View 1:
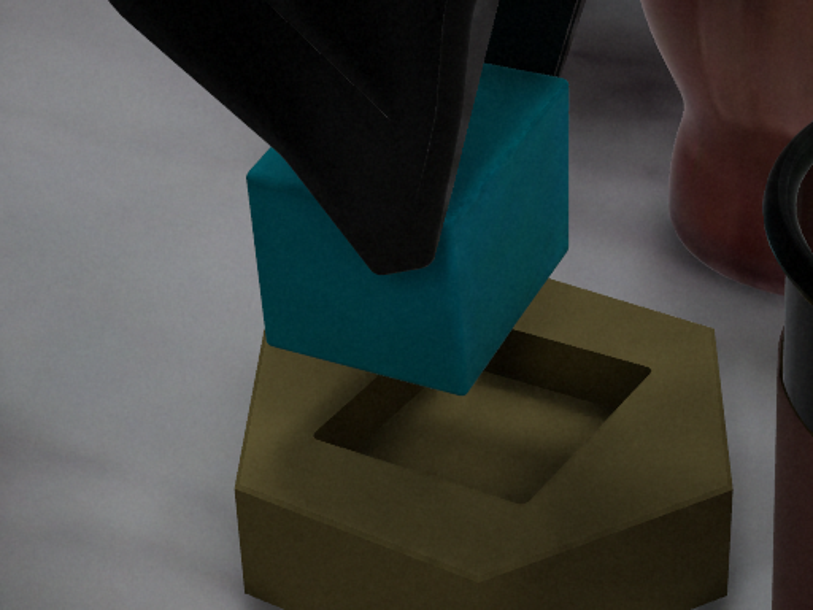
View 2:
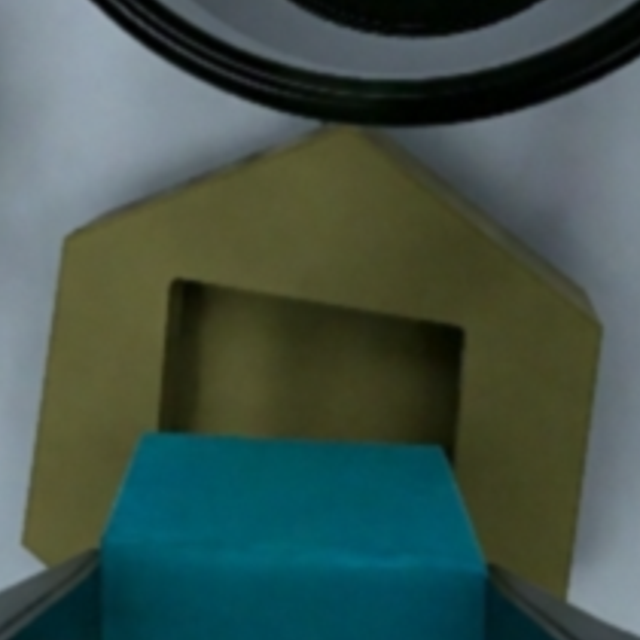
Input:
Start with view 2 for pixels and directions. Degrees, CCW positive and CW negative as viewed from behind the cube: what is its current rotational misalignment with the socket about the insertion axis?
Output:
4°
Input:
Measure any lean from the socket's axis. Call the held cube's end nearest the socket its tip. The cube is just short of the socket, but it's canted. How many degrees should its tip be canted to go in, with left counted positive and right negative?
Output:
-8°
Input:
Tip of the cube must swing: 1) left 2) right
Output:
2
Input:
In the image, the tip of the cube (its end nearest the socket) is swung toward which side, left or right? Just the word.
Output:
left
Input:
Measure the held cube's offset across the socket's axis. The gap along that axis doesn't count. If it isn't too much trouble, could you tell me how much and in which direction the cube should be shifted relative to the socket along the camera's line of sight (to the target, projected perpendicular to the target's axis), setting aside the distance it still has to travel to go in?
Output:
11.8 mm toward the camera
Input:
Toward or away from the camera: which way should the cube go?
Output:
Toward the camera
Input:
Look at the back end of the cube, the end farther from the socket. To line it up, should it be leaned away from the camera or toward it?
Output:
Away
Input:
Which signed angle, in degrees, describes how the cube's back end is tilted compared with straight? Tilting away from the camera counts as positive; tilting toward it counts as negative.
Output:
-4°
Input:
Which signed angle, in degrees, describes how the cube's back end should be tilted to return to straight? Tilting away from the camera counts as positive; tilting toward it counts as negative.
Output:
+4°
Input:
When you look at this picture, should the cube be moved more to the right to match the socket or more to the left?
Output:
left
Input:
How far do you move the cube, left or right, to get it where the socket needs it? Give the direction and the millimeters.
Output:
3.7 mm left
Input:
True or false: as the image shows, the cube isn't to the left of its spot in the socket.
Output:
True
